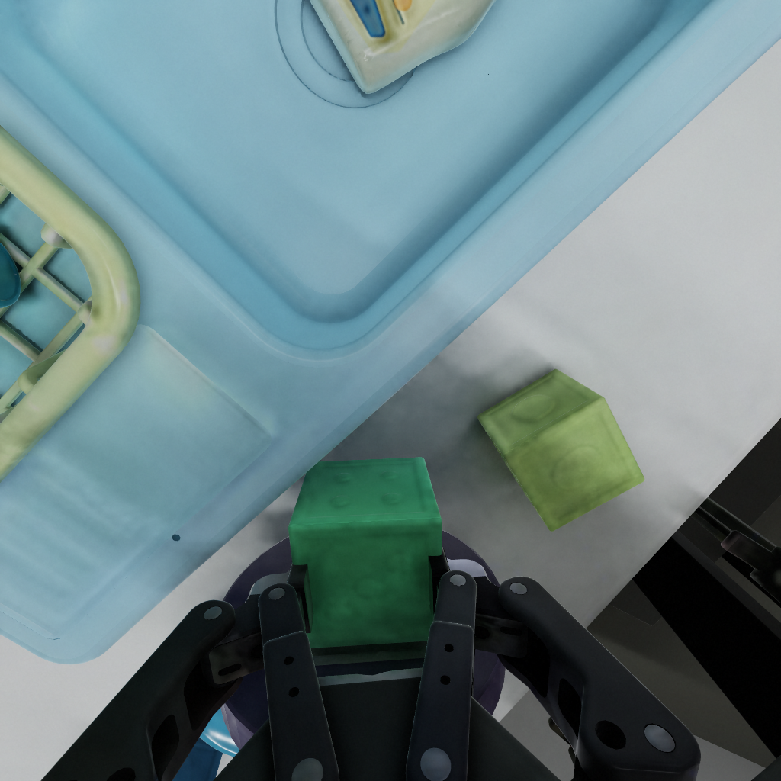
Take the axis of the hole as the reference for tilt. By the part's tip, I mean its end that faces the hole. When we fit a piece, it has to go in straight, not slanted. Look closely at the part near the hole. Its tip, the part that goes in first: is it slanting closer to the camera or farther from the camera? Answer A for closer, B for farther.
A

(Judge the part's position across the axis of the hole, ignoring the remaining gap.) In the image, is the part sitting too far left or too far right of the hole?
Right

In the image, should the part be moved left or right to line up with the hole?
Left

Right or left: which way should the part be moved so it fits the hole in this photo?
left

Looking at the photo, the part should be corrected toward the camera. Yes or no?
No
